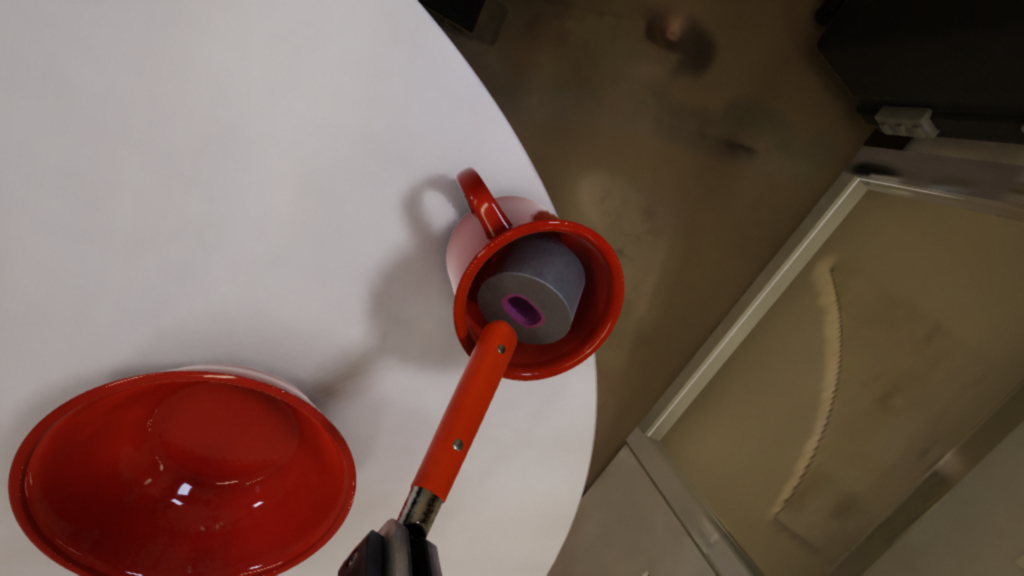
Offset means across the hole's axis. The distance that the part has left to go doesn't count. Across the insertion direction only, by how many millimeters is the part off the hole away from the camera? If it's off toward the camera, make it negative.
-2 mm
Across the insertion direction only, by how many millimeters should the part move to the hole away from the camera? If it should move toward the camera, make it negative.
+2 mm
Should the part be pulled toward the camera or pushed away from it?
pushed
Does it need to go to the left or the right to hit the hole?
right
